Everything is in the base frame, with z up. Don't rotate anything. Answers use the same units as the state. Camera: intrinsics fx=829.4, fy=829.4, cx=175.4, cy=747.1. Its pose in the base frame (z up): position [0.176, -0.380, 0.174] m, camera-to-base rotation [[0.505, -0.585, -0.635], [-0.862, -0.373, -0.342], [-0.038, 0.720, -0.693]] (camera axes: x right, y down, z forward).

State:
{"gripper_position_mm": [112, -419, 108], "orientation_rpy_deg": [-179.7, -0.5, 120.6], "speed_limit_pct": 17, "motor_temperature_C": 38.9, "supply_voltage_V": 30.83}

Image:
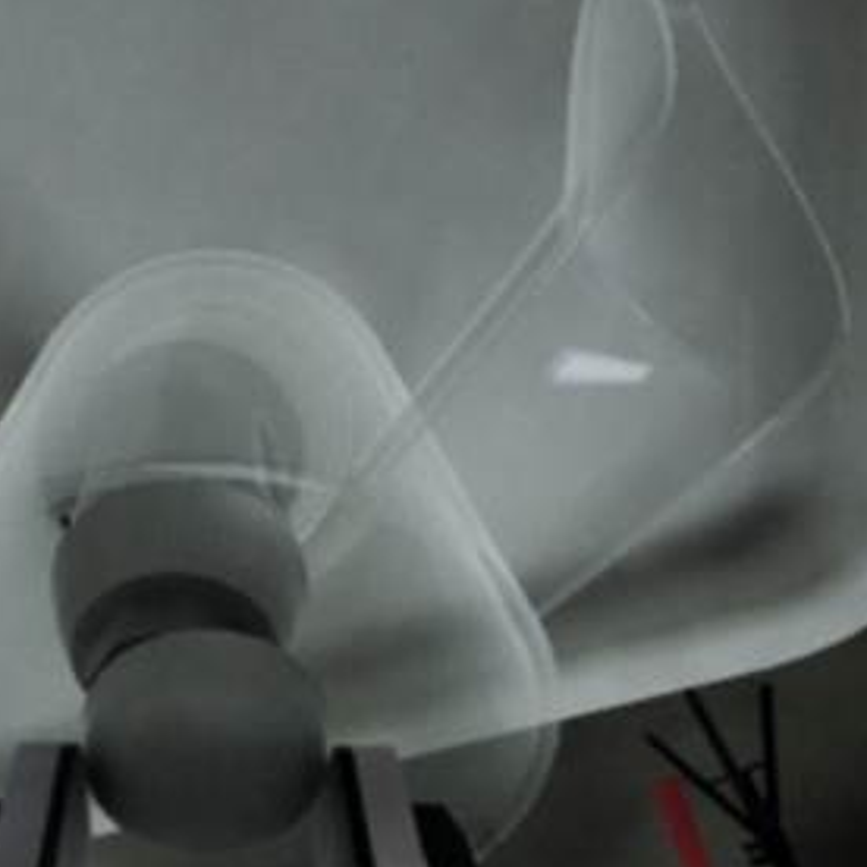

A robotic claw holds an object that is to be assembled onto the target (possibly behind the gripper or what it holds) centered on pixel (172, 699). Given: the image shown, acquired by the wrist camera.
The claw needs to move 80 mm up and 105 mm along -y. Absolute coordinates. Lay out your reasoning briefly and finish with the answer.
Now at [112, -419, 108]
Move by [0, -105, 80]
x: 112 + 0 = 112
y: -419 - 105 = -524
z: 108 + 80 = 188
Final answer: [112, -524, 188]
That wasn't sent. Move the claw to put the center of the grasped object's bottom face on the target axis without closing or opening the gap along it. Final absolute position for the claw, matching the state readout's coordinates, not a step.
[105, -418, 108]
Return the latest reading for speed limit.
17%
